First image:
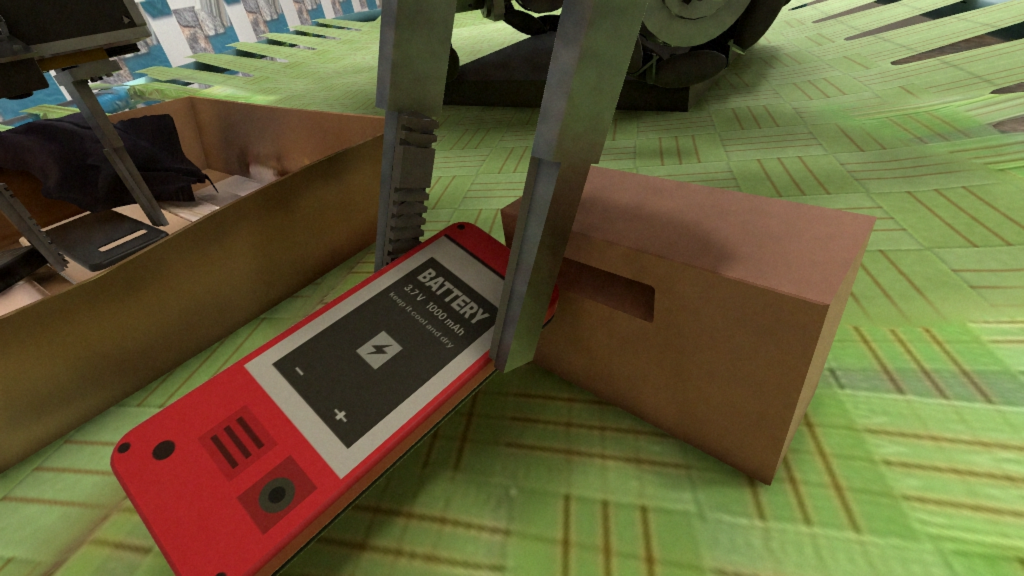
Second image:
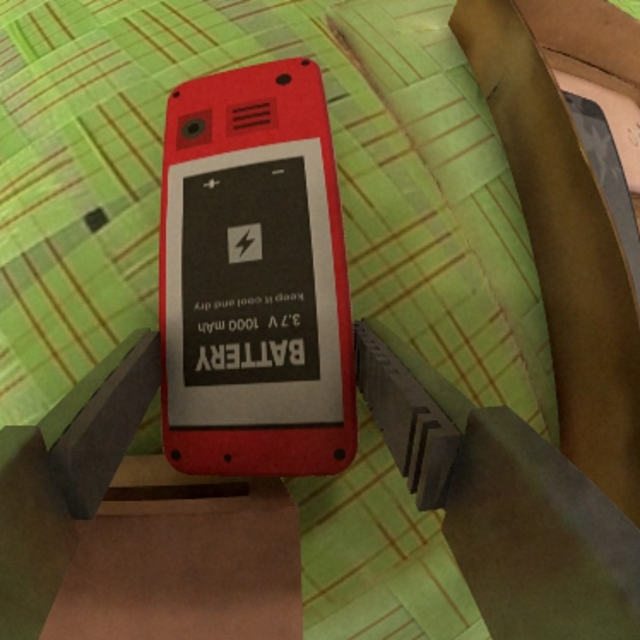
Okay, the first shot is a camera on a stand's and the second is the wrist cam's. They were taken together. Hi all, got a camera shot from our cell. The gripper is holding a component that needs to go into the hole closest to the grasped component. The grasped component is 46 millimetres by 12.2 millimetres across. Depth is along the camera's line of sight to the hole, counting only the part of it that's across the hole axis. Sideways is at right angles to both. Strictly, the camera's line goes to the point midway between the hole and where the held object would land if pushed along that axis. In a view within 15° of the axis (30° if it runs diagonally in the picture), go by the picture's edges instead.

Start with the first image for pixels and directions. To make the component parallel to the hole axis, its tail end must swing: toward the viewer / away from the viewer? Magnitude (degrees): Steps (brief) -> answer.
Leading end at (511, 262)
50 mm back along its center line: (392, 353)
If it were straight, that would be at (391, 348)
The difference has a component of 2.7 px away from the viewer
At about 1.18 px/mm, that's 2.7 / 1.18 = 2.3 mm
Its tail end leans asin(2.3 / 50) = 3° that way, so its leading end points toward the viewer
Answer: 3° toward
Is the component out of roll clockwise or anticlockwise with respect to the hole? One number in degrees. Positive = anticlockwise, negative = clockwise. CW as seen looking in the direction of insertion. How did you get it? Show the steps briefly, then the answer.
Across its leading end, its midline runs from (468, 231) to (559, 296)
Matched to the hole, that would run from (470, 246) to (559, 280)
So it's rolled about 19° clockwise
Answer: -19
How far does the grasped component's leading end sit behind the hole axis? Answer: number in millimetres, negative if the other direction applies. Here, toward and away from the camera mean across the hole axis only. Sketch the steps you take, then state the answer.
The first image: leading end at (511, 262), hole at (583, 280)
The second image: leading end at (261, 472), hole at (152, 492)
Let g be the gap along the axis, d the offset away from the first image's camera, and s the offset downward in the first image
s ≈ -18.8 mm
In the first image it looks 13.7 mm out along the axis: 0.75 g + 0.65 d + 0.06 s = 13.7
In the second image it looks 25.7 mm across the axis (right is positive): 0.84 d - 0.55 s = 25.7
Solving: g = 3.9 mm, d = 18.3 mm
Answer: 18.3
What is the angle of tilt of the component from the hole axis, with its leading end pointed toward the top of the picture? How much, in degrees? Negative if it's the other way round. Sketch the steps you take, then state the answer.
Leading end at (511, 262)
50 mm back along its center line: (392, 353)
If it were straight, that would be at (391, 348)
The difference has a component of 4.0 px toward the bottom of the picture
At about 3.61 px/mm, that's 4.0 / 3.61 = 1.1 mm
Its tail end leans asin(1.1 / 50) = 1° that way, so its leading end points toward the top of the picture
Answer: 1
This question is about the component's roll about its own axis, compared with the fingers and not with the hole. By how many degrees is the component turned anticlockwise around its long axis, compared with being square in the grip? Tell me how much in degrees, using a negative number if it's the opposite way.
-14
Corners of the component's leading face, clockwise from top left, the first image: (469, 218), (562, 283), (556, 307), (468, 243)
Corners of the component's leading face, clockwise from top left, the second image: (172, 475), (193, 467), (348, 466), (346, 477)
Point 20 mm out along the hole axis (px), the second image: (145, 410)
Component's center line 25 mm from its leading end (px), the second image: (256, 367)
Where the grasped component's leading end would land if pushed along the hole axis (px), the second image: (262, 487)
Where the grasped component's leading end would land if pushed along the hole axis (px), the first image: (518, 257)
